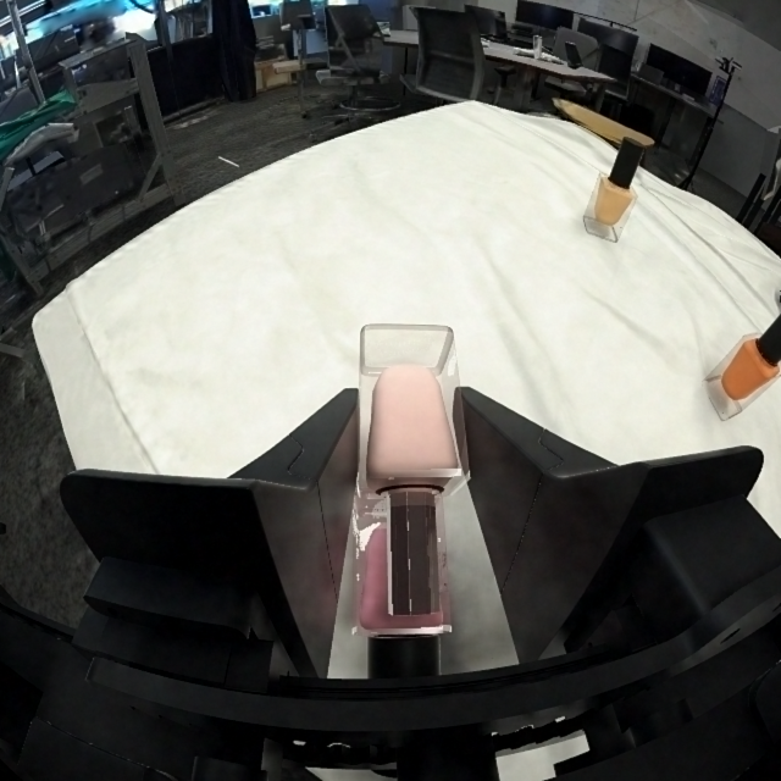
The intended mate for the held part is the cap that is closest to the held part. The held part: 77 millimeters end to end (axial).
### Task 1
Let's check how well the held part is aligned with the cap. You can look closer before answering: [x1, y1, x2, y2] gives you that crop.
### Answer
[280, 450, 520, 690]
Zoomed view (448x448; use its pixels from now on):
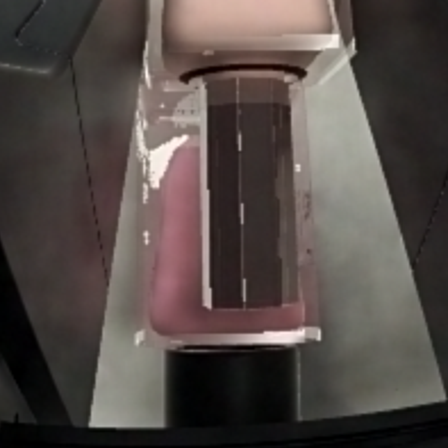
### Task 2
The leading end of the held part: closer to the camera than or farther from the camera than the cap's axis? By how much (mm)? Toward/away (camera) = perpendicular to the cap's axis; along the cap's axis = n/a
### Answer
Hard to tell from this view: probably between 14 mm closer and 9 mm farther. I'd look again from closer, or from another side.
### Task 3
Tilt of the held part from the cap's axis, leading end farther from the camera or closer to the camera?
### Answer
farther
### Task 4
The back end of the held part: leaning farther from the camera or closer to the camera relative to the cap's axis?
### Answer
closer
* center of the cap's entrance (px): (230, 347)
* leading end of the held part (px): (250, 304)
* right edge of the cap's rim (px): (288, 345)
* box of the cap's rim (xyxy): [174, 344, 288, 350]
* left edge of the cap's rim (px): (173, 347)
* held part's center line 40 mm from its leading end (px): (241, 23)
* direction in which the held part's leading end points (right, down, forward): [0.02, 0.90, -0.44]
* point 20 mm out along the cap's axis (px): (228, 197)
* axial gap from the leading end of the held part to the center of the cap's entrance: 6 mm
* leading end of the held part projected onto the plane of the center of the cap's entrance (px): (251, 344)
